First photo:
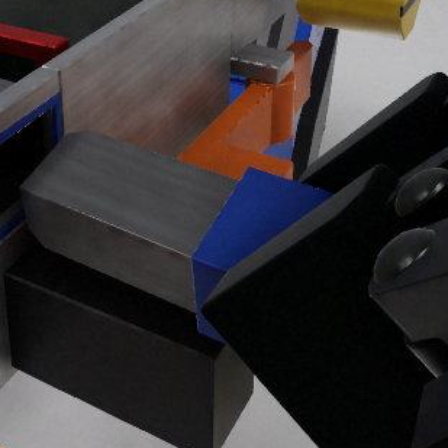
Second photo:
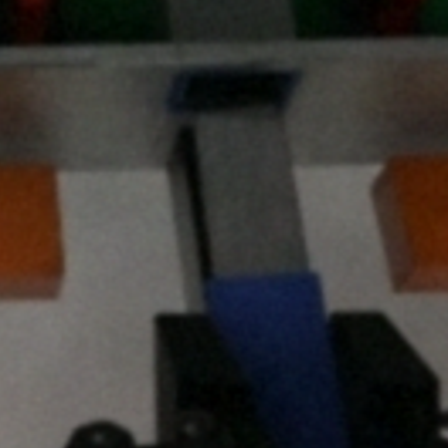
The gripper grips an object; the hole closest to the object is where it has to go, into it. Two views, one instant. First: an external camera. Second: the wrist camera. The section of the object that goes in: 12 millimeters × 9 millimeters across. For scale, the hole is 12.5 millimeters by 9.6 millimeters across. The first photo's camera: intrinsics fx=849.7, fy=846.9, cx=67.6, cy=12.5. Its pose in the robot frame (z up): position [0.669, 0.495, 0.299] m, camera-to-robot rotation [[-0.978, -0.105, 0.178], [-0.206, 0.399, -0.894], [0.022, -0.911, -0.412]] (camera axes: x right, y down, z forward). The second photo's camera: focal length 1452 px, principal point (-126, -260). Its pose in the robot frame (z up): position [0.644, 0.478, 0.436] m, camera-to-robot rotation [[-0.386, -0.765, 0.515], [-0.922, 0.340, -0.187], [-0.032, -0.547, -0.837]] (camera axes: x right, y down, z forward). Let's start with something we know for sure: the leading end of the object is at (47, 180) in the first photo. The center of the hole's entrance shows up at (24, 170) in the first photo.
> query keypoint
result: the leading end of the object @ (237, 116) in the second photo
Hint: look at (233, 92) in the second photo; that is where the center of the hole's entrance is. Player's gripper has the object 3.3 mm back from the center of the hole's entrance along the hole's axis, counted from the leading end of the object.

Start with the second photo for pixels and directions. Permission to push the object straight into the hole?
Not yet. Swing the object's back end 2.3° nearer to the camera, pivoting on its leading end. Roll it 13.2° clockwise, as seen from its back end. Then guide it straight in.
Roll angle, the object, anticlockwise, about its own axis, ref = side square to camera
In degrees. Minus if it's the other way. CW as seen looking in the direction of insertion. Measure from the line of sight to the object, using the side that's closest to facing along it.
0.5
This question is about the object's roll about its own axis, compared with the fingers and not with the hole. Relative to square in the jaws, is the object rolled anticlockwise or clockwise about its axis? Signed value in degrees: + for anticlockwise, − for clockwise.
13.6
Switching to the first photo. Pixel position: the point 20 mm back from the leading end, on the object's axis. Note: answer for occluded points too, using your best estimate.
(197, 237)
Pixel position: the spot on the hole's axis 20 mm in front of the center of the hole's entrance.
(170, 219)
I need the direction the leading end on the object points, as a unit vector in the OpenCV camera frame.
[-0.82, -0.21, 0.53]
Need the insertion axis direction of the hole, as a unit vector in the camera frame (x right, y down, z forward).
[-0.83, -0.17, 0.54]
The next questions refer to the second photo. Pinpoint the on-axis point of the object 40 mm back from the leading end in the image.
(285, 430)
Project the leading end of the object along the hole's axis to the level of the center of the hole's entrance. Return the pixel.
(233, 93)
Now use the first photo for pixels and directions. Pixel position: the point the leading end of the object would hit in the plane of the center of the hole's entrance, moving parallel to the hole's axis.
(25, 172)
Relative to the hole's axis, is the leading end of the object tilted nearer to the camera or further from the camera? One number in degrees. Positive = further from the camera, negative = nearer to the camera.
-1.3
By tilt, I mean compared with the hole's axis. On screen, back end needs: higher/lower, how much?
Higher, 2.1°
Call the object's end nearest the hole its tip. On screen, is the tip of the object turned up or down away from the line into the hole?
up
